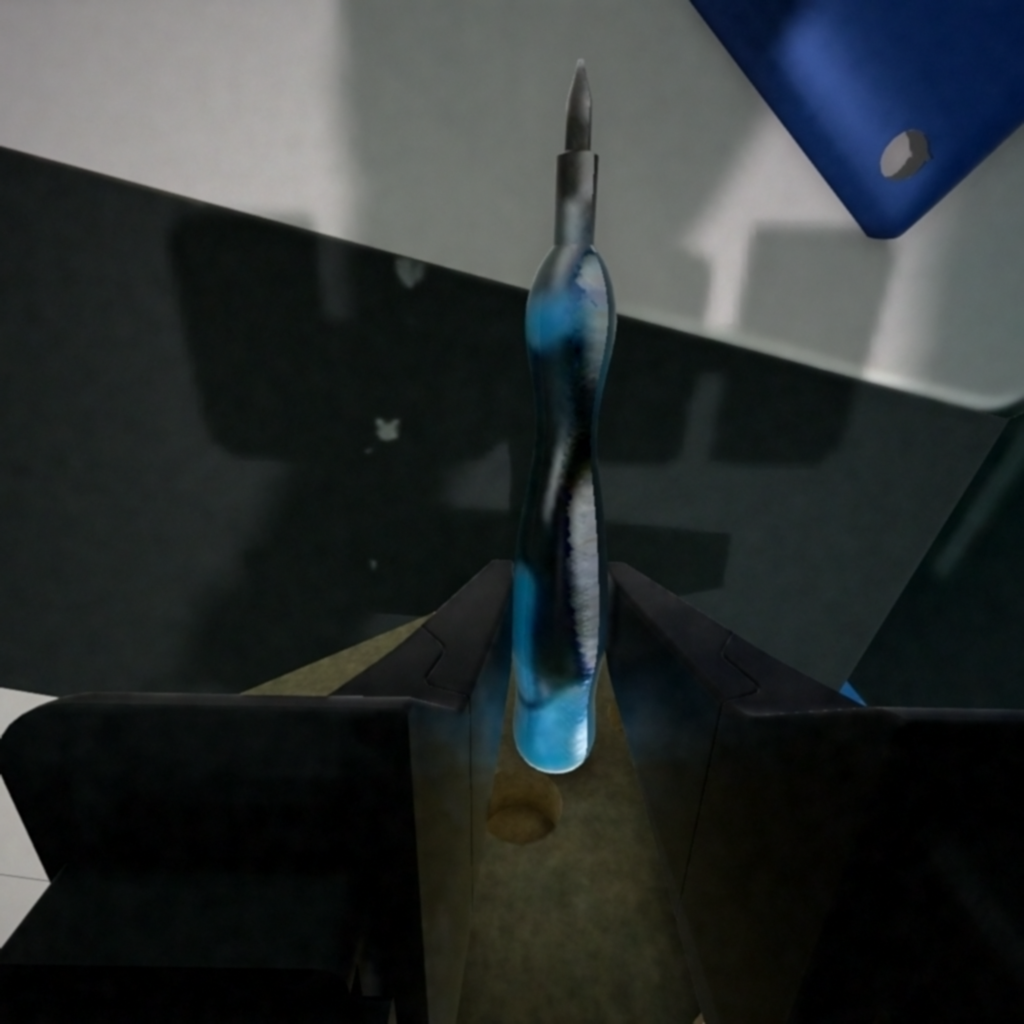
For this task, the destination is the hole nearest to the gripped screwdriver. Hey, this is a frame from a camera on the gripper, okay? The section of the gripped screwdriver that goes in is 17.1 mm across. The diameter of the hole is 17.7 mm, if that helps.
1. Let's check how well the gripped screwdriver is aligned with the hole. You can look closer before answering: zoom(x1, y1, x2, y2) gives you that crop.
zoom(250, 470, 760, 980)
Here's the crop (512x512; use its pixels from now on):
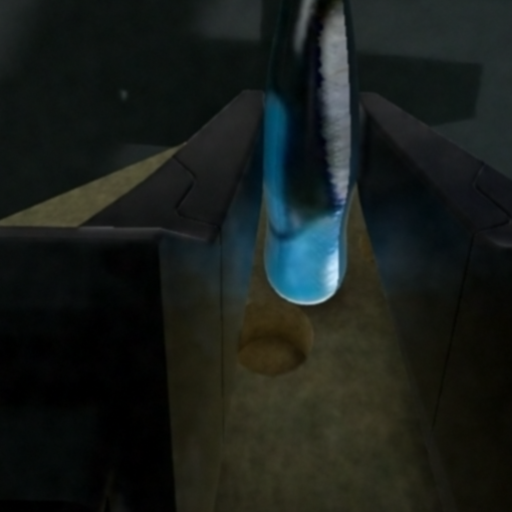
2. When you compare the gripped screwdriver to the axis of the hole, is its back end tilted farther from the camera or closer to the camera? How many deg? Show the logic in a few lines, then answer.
Leading end at [304, 282]
50 mm back along its center line: [314, 66]
If it were straight, that would be at [308, 75]
The difference has a component of 9.6 px farther from the camera
At about 2.64 px/mm, that's 9.6 / 2.64 = 3.6 mm
Its back end leans asin(3.6 / 50) = 4° that way, so its leading end points closer to the camera
So: 4 deg farther
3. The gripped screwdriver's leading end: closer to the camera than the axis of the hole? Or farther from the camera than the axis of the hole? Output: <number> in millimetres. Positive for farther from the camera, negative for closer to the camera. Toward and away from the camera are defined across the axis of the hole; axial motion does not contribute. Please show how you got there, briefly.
Leading end at [304, 282], hole at [270, 334]
Gap along the axis ≈ 7.2 mm
Pushed straight in, it lands at [303, 306]
Its miss has a component of 28.6 px farther from the camera
Scale that way ≈ 4.1 px/mm
Offset = 28.6 / 4.1 = 7.0 mm
So: +7.0
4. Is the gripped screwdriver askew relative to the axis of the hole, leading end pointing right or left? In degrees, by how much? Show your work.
Leading end at [304, 282]
50 mm back along its center line: [314, 66]
If it were straight, that would be at [308, 75]
The difference has a component of 6.0 px right
At about 5.63 px/mm, that's 6.0 / 5.63 = 1.1 mm
Its back end leans asin(1.1 / 50) = 1° that way, so its leading end points left
So: 1 deg left
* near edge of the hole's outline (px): [269, 375]
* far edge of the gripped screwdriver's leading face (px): [303, 258]
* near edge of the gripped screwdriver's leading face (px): [304, 309]
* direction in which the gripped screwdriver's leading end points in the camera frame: [-0.01, 0.93, 0.36]
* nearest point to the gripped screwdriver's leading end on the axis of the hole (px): [270, 309]
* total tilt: 4 deg
